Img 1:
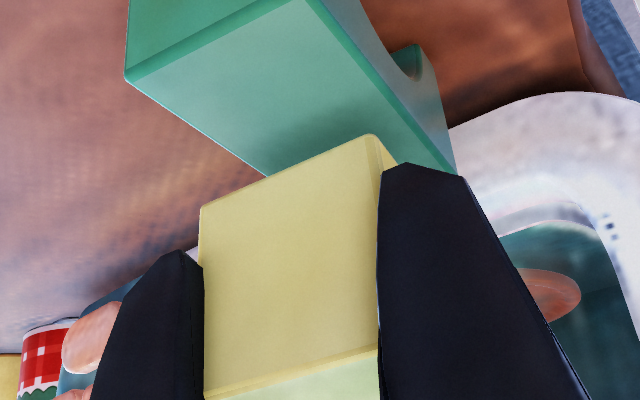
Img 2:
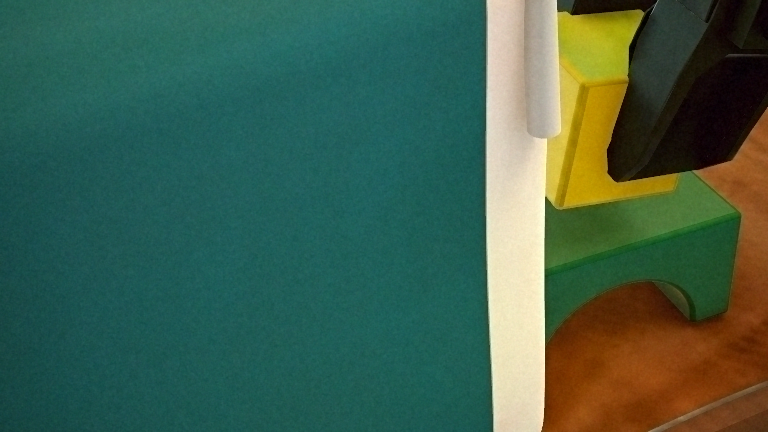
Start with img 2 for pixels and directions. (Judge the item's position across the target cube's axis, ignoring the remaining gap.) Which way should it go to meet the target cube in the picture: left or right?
Right
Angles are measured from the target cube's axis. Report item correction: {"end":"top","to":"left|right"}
{"end":"top","to":"left"}
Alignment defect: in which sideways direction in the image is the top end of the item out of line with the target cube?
Right
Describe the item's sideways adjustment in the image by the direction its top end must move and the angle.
Left, 9°
